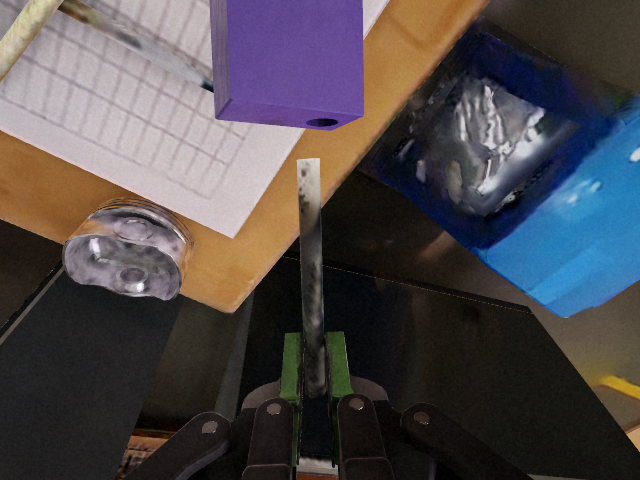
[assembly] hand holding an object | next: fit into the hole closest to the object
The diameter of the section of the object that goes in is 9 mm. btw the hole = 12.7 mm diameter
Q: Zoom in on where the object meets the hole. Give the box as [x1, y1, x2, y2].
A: [210, 60, 380, 230]
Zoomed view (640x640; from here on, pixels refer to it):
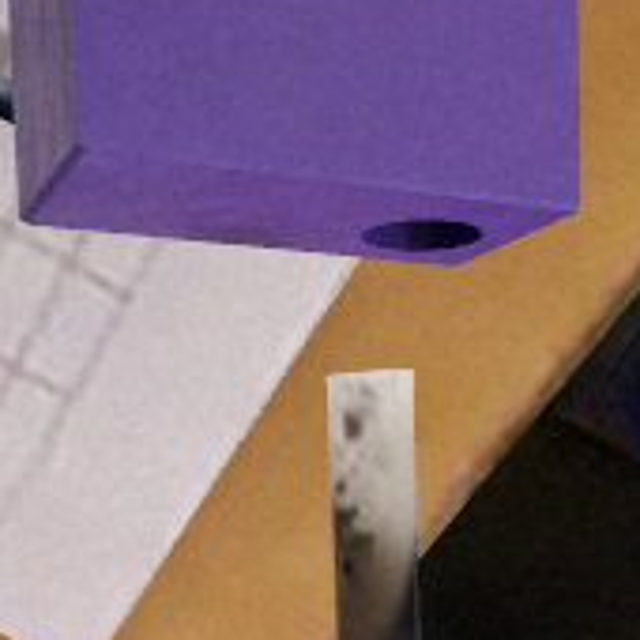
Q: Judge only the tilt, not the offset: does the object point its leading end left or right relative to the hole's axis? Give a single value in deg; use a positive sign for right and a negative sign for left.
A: 0
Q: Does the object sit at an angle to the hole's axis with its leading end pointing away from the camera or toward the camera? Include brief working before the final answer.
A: If it were straight, the object would be seen about 81° from end-on
It's seen about 87° from end-on
Its rear end leans 87 - 81 = 6° away from the camera, so its leading end points toward the camera
Answer: toward
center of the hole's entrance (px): (422, 236)
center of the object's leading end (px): (369, 371)
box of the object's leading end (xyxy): [326, 368, 412, 374]
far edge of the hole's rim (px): (421, 251)
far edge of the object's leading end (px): (370, 374)
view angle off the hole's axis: 76°
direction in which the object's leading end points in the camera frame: [-0.03, -0.98, -0.17]
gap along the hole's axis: 14.1 mm
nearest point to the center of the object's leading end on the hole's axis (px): (425, 373)
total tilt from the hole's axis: 5°
